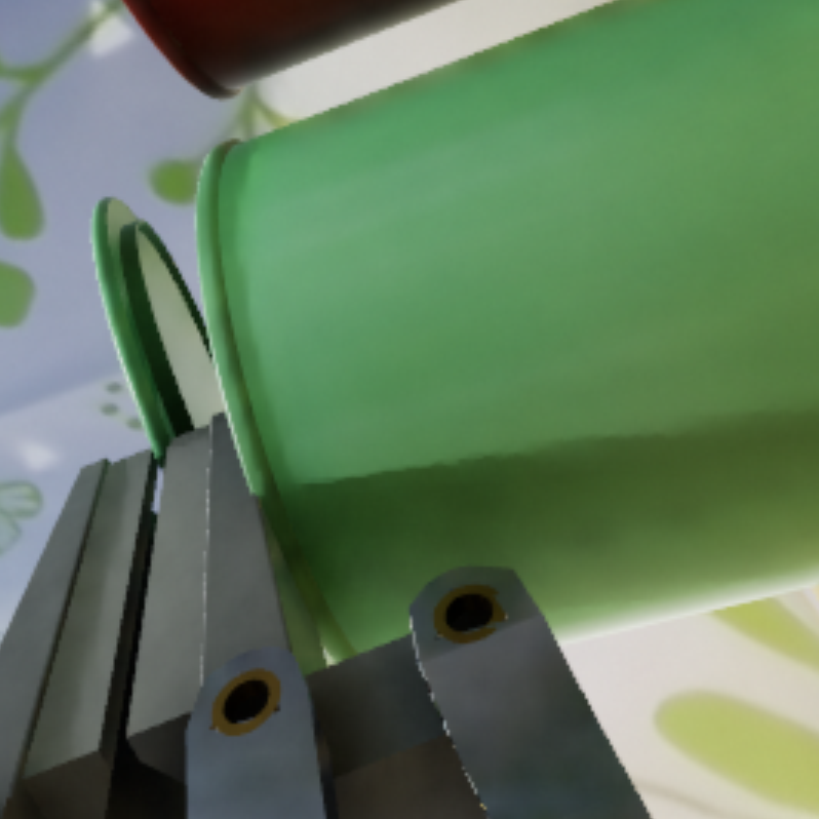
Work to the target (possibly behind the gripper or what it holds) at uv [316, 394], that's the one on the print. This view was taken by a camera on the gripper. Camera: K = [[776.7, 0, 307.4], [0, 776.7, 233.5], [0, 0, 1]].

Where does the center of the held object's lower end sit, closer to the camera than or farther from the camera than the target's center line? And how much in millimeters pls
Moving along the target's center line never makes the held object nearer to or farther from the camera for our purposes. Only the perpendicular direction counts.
Unclear from this view: somewhere between 9 mm farther and 20 mm farther. A closer look or another angle would help.

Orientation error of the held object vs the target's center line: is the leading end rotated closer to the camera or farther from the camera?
Farther

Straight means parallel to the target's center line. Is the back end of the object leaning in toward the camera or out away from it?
toward

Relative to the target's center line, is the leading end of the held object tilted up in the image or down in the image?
Up

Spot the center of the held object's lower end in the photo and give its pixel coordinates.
(208, 380)

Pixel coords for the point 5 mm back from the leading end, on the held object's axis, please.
(186, 389)

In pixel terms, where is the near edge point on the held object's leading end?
(175, 379)

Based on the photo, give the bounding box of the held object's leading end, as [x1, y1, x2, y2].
[136, 219, 273, 555]

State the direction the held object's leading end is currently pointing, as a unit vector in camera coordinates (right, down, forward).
[0.92, -0.38, 0.06]

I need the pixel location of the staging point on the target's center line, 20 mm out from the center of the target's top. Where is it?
(222, 423)

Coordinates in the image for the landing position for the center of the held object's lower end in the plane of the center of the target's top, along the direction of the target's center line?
(313, 346)
